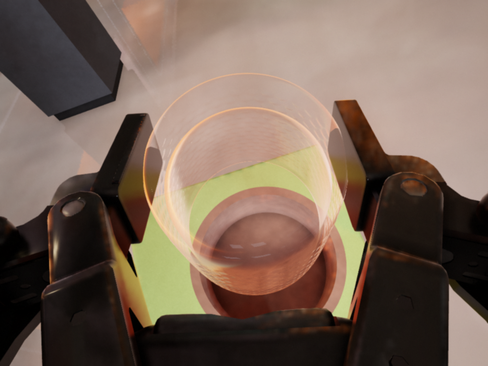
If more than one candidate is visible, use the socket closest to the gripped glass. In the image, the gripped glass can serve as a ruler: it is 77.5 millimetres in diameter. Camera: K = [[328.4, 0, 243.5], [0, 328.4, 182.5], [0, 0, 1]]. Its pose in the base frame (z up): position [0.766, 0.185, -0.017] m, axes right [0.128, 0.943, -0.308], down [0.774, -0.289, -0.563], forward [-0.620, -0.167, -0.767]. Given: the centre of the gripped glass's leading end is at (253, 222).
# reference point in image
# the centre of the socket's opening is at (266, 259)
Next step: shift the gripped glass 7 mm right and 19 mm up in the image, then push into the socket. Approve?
No. That move goes the wrong way. Tilt the gripped glass's back end 3° up in the image, pivoting on its leading end. Move the gripped glass 7 mm right and 19 mm down in the image. Then guide it straight in.
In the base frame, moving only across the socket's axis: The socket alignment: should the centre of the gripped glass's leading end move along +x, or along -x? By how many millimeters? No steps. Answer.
19 mm +x
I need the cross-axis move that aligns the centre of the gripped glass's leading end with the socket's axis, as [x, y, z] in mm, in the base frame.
[18.9, 2.6, -6.1]
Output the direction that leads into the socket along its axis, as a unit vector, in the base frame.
[-0.28, -0.19, -0.94]
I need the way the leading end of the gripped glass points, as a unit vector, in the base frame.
[-0.34, -0.19, -0.92]
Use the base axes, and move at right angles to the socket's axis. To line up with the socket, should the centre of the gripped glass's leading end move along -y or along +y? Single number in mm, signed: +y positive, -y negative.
3
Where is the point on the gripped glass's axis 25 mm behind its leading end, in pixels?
(251, 211)
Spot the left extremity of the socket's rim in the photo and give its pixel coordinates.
(198, 260)
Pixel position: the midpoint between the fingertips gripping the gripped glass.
(243, 123)
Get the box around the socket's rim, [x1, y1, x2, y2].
[198, 194, 336, 334]
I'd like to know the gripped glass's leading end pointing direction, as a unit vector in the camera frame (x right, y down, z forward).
[0.06, 0.31, 0.95]
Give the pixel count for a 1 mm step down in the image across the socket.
1.8
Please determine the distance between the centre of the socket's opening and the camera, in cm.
19.2 cm
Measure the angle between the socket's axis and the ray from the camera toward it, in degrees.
9
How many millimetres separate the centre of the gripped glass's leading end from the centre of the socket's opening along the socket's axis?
Hard to tell from nearly end-on: about 6 to 26 mm. A side view would help.
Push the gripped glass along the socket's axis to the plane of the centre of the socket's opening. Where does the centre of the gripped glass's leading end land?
(254, 227)
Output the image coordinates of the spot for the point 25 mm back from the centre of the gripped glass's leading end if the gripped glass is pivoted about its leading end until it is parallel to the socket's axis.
(251, 208)
